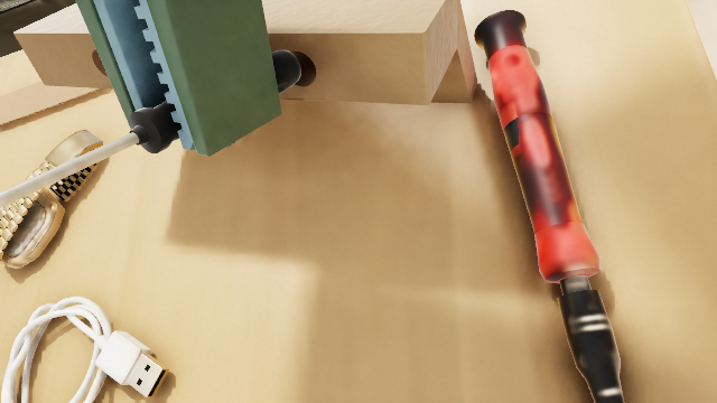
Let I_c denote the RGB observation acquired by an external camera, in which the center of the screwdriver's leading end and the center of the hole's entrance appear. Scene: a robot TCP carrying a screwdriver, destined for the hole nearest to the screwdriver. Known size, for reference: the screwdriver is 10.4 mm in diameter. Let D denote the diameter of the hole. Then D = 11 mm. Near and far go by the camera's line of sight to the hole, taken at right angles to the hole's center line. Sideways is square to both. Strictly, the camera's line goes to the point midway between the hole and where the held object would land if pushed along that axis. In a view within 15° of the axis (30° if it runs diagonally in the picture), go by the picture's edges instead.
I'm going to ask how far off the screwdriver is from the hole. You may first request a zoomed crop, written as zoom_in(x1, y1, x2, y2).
zoom_in(230, 10, 350, 130)
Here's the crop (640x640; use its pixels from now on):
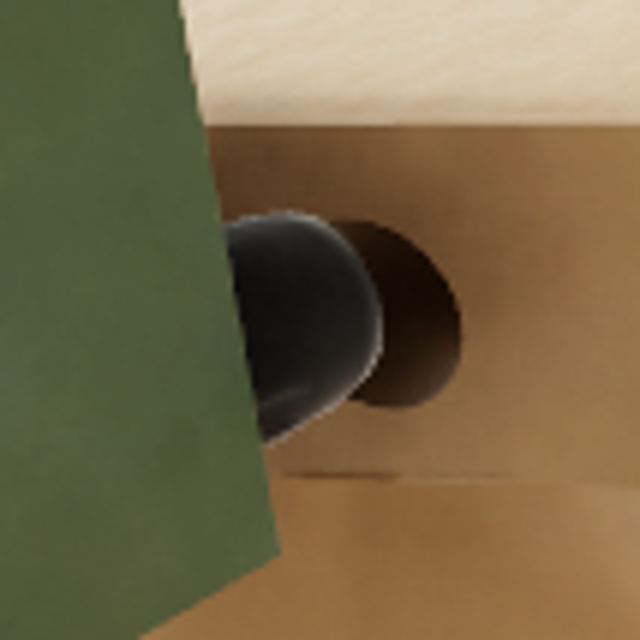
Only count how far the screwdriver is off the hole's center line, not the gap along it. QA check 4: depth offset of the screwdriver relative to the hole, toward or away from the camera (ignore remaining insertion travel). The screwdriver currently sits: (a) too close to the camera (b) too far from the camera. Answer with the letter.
a
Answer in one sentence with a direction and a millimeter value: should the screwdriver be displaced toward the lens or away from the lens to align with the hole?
It should be displaced 4.2 mm away from the lens.
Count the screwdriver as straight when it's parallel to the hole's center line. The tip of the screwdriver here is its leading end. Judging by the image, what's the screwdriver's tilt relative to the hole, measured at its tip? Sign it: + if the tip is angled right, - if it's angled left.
13°
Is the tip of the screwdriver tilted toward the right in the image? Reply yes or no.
yes
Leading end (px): [321, 299]
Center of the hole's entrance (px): [369, 316]
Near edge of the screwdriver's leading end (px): [371, 247]
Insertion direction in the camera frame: [0.34, -0.63, 0.69]
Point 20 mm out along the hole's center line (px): [194, 497]
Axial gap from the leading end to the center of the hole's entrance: 7.3 mm
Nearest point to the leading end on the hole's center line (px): [309, 378]
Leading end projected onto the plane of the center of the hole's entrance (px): [382, 238]
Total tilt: 13°
